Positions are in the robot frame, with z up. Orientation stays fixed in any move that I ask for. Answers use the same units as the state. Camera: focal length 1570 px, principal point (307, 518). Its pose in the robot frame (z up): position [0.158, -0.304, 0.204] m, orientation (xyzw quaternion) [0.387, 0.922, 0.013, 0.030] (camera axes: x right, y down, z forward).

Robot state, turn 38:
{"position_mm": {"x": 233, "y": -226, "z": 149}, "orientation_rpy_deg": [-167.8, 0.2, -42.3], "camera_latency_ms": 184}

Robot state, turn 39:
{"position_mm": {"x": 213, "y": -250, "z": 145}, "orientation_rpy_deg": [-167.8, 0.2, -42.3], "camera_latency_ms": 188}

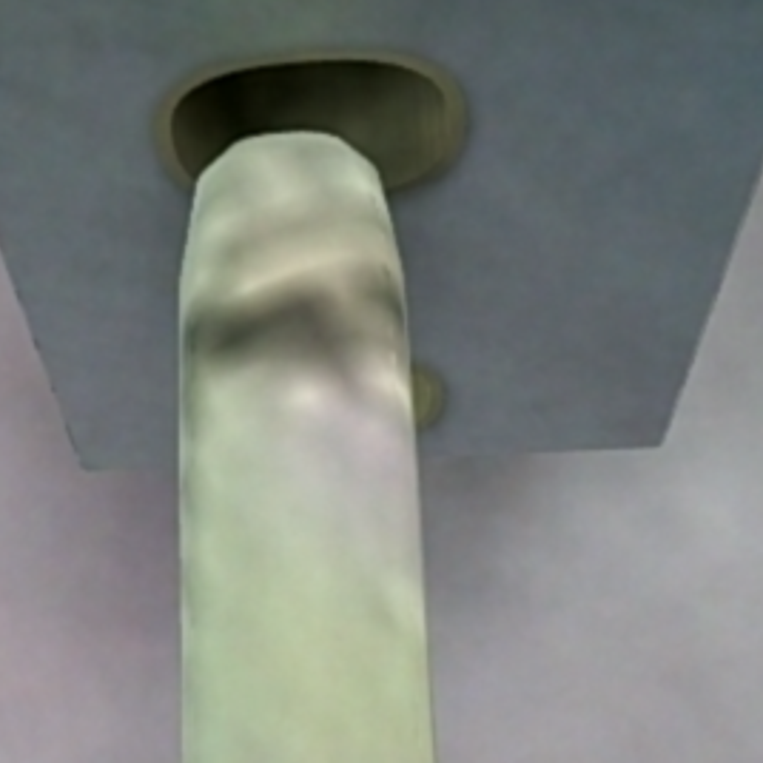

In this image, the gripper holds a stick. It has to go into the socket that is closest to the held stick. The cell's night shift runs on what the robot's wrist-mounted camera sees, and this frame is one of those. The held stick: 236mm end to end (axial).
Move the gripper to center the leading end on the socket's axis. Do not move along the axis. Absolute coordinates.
{"x": 212, "y": -249, "z": 145}
